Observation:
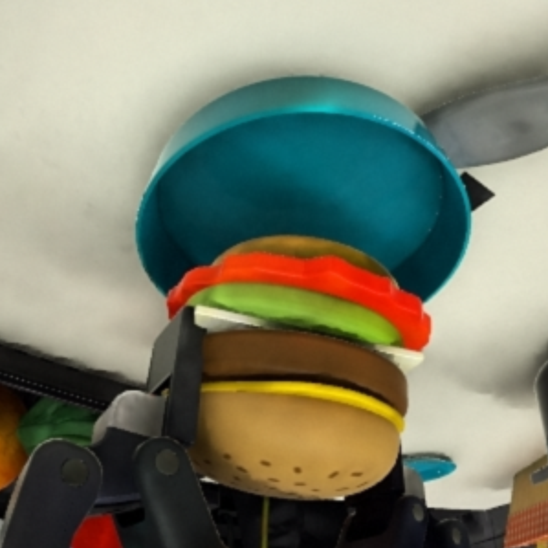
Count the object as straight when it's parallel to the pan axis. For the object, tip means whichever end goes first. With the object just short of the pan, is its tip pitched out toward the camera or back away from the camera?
Out toward the camera
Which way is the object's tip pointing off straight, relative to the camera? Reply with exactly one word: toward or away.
toward
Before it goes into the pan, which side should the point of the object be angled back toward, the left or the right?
It should be angled back toward the left.
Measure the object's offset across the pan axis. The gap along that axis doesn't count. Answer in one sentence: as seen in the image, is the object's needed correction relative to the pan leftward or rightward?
Its needed correction is rightward.
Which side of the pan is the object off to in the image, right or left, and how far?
Left, 1.3 mm
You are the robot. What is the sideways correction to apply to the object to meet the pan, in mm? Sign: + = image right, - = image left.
+1.3 mm
